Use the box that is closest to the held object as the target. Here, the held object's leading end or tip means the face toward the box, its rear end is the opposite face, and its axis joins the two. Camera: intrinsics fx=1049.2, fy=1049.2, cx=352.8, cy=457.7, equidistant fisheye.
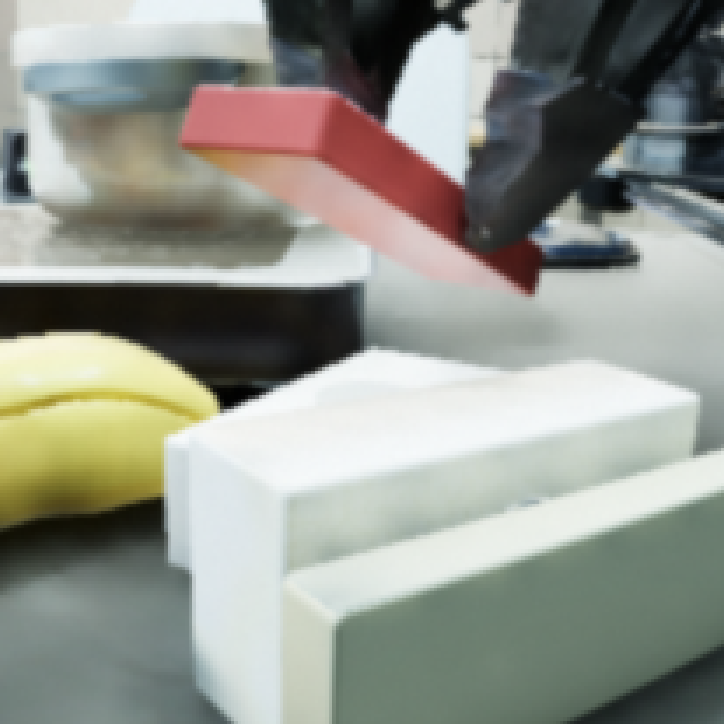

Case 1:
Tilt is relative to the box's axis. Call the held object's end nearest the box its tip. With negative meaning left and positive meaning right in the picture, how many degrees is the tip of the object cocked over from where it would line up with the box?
-12°
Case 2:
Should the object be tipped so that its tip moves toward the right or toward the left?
Its tip should move toward the right.
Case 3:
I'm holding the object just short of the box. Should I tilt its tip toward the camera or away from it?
Away from the camera.
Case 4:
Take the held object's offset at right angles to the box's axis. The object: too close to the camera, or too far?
Too close
